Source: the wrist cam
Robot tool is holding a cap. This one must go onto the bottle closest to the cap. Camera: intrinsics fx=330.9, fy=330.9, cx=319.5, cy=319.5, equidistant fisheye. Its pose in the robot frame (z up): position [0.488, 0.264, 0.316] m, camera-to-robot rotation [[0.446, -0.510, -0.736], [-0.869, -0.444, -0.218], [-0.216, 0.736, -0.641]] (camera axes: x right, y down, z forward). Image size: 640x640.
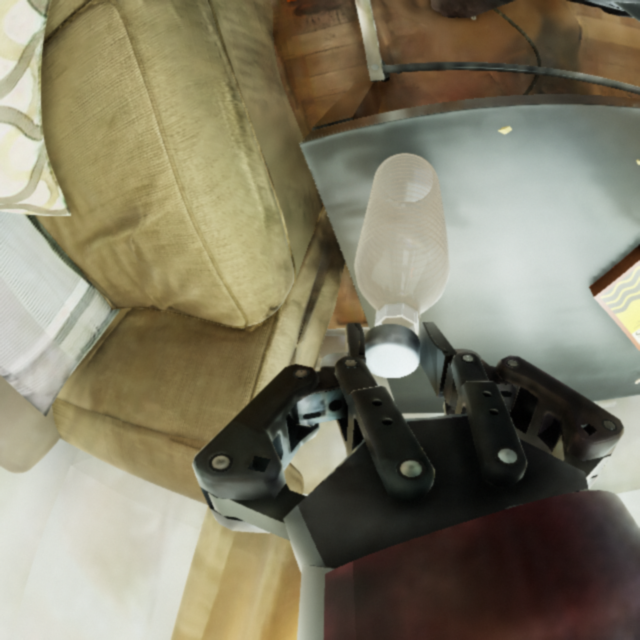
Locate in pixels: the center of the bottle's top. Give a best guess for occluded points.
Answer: (396, 330)
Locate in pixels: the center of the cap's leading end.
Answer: (391, 343)
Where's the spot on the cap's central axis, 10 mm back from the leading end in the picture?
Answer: (390, 357)
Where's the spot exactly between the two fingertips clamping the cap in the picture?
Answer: (390, 339)
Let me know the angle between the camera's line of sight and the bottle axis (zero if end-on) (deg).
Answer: 49.4
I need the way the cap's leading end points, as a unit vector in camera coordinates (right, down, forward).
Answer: [0.21, -0.71, 0.68]
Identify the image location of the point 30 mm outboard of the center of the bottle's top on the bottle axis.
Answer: (392, 376)
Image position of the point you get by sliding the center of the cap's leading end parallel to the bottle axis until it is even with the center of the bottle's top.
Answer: (392, 330)
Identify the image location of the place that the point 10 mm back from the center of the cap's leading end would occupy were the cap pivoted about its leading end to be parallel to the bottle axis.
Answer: (389, 358)
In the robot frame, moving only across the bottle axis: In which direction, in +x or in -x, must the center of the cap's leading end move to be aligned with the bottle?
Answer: +x
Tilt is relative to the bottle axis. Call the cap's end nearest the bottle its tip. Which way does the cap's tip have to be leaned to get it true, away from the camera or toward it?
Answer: Toward
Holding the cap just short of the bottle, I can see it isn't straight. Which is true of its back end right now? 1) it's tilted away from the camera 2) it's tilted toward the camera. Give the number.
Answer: 2
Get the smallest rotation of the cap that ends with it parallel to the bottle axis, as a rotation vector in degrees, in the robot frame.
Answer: [1, -2, 0]
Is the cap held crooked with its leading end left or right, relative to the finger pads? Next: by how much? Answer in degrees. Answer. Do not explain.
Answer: 12.0° right
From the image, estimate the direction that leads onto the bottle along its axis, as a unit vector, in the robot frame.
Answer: [0.00, 0.00, -1.00]
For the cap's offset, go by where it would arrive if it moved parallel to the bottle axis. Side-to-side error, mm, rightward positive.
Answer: -2 mm
